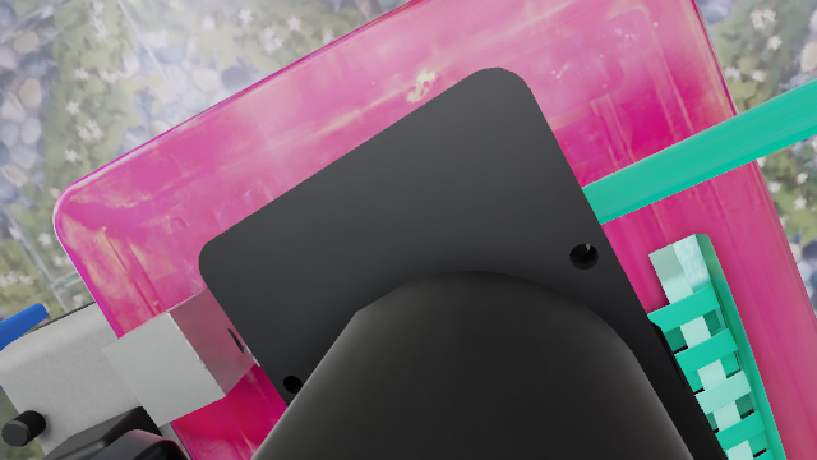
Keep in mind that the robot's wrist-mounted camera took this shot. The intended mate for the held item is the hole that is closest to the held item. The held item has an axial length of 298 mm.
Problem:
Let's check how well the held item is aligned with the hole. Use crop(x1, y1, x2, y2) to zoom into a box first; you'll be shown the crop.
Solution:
crop(170, 290, 300, 420)
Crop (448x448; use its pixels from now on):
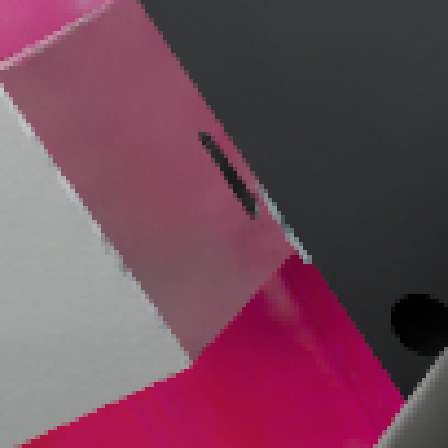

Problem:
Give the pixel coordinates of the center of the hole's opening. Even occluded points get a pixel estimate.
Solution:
x=228, y=173

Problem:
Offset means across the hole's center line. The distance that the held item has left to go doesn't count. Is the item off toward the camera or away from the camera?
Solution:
toward the camera

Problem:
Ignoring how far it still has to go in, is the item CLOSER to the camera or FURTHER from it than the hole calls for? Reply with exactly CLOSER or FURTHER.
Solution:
CLOSER

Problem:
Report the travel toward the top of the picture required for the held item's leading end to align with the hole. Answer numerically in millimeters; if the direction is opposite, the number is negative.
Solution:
11.0

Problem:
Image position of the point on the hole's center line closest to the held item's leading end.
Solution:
x=261, y=157

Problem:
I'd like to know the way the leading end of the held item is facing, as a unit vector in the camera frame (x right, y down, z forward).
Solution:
[-0.81, 0.41, 0.42]

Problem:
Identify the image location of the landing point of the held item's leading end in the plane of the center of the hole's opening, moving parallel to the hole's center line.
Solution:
x=246, y=240

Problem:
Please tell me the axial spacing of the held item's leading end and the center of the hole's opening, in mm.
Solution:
7.0 mm

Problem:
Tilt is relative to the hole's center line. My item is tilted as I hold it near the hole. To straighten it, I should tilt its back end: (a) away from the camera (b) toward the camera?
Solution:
a

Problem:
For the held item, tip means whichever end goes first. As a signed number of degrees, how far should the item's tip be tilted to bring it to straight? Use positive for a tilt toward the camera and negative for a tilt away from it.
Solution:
+10°

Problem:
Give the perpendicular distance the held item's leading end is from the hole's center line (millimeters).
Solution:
11.2 mm
